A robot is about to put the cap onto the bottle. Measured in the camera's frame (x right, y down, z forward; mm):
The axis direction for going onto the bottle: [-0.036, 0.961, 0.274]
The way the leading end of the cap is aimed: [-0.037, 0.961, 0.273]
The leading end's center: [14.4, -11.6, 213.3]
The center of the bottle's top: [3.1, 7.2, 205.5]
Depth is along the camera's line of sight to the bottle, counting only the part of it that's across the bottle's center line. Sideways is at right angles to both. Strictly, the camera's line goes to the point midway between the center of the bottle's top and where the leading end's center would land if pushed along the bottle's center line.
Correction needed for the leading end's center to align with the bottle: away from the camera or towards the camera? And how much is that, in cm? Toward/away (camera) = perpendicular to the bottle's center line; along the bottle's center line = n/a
Towards, 1.3 cm
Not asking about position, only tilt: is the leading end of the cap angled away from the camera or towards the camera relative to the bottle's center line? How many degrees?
0°
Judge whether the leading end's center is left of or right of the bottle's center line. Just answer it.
Right
